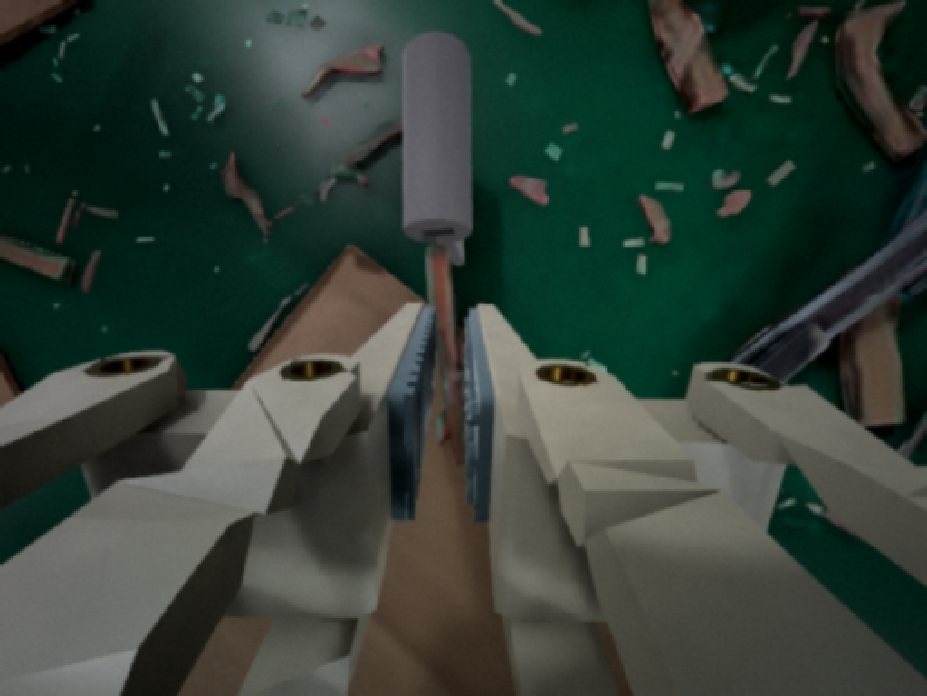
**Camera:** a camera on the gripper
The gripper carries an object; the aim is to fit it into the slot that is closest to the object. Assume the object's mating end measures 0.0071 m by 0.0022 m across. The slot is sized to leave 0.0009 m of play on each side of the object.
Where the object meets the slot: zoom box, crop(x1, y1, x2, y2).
crop(380, 190, 570, 380)
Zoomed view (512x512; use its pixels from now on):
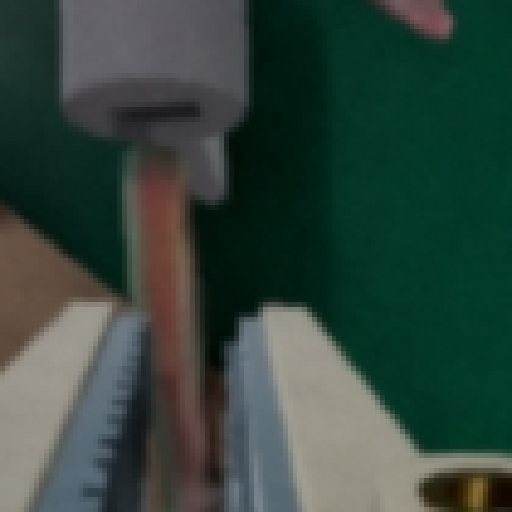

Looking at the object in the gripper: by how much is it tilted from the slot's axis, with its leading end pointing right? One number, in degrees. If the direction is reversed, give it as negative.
-6

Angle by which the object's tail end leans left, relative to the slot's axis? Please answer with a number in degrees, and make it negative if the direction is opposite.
-6

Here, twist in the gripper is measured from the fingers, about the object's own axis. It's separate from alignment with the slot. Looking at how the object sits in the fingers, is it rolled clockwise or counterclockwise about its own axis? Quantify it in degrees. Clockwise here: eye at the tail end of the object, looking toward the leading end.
Hard to tell from this view: somewhere between 1° counterclockwise and 32° counterclockwise. A closer look or another angle would help.

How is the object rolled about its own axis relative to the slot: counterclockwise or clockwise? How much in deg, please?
Unclear from this view: probably between 23° clockwise and 8° counterclockwise. I'd look again from closer, or from another side.

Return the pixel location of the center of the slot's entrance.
(154, 113)

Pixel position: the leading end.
(151, 141)

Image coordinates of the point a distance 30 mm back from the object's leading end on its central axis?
(183, 446)

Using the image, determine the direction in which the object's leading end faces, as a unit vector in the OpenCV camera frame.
[-0.11, -0.99, 0.06]

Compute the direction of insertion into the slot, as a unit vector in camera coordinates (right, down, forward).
[-0.01, -1.00, 0.08]

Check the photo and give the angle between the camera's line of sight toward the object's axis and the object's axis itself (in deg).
72°

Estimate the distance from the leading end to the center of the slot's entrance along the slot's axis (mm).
2 mm

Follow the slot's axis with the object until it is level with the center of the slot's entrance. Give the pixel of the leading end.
(151, 119)
